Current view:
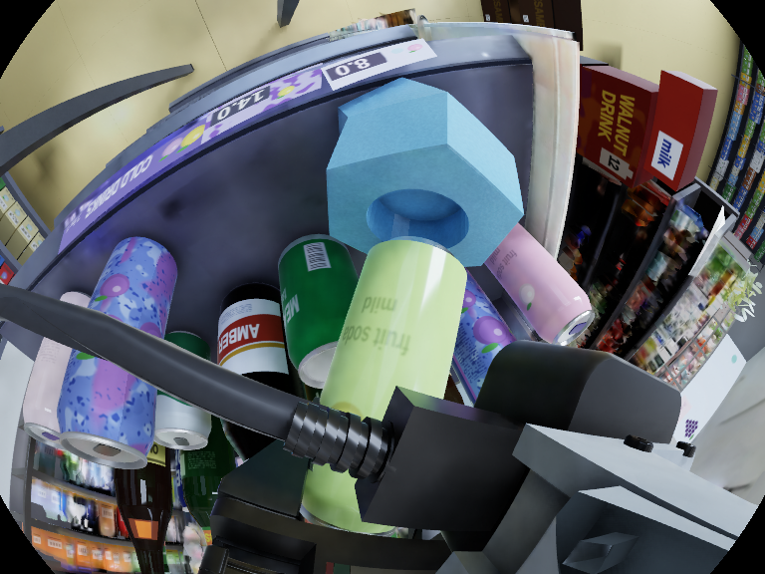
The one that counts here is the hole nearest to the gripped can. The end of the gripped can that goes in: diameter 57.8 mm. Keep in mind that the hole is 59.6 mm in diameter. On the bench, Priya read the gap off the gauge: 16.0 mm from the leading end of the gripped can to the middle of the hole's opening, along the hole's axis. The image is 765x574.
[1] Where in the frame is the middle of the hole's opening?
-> (417, 224)
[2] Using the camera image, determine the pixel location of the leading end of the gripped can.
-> (419, 258)
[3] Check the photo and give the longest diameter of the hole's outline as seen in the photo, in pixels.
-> 103
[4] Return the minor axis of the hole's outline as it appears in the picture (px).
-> 63
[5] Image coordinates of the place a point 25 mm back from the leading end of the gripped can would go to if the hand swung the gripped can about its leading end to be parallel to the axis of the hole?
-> (414, 298)
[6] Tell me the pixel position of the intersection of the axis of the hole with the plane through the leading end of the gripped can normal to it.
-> (414, 248)
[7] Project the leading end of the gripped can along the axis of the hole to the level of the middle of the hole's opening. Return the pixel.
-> (421, 235)
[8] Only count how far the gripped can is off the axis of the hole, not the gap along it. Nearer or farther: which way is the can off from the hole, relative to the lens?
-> Farther
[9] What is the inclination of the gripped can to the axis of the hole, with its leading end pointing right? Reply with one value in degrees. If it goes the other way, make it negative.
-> 7
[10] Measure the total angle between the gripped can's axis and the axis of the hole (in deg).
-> 7
